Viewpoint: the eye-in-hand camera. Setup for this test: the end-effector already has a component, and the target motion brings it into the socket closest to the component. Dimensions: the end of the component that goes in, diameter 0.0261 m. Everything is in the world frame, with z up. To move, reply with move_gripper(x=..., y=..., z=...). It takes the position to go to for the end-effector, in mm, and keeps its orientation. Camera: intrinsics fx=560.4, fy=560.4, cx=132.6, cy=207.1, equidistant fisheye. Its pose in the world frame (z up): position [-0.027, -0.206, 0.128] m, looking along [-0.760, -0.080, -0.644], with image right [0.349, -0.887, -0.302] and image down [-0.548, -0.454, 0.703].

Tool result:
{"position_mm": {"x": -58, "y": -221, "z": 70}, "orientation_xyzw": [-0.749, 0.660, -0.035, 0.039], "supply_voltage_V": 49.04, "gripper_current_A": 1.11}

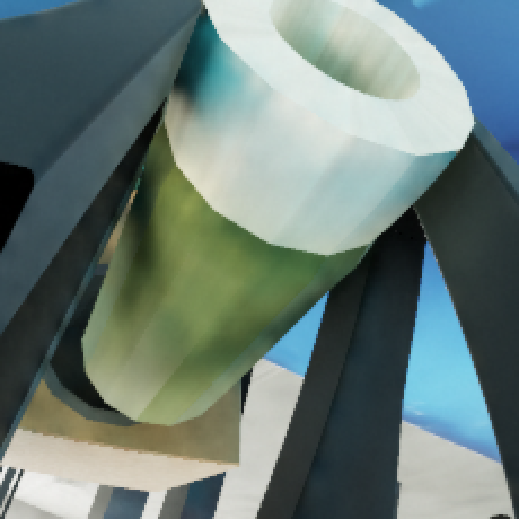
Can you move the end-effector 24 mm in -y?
move_gripper(x=-58, y=-245, z=70)
